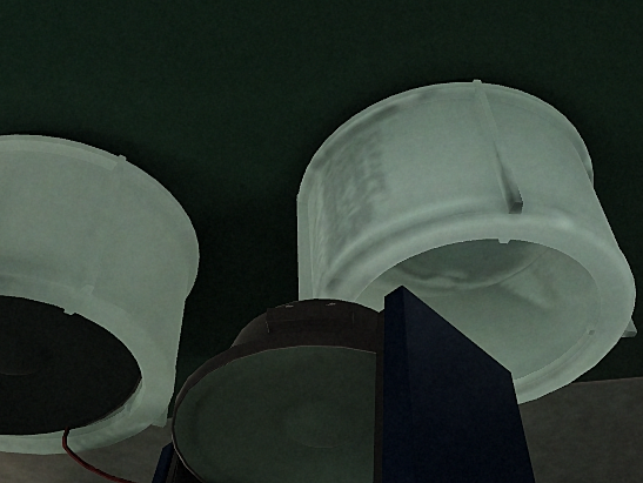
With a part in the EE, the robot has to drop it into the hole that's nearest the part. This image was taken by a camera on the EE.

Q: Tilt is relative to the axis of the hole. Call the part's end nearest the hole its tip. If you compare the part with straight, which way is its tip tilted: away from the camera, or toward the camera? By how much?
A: Away from the camera, 5 degrees
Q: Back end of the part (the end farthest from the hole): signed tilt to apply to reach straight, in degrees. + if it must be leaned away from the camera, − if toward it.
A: 5°
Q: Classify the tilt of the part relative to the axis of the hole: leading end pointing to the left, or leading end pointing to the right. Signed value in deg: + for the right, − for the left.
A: 3
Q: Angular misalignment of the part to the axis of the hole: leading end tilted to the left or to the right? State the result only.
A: right
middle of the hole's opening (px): x=471, y=330
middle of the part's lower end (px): x=324, y=354
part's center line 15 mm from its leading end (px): x=322, y=420
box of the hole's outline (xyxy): [344, 241, 601, 400]
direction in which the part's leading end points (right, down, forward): [0.03, -0.63, 0.77]
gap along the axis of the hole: 0.004 m
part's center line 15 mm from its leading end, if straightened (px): x=328, y=424
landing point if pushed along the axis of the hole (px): x=323, y=336
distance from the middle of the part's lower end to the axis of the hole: 0.029 m
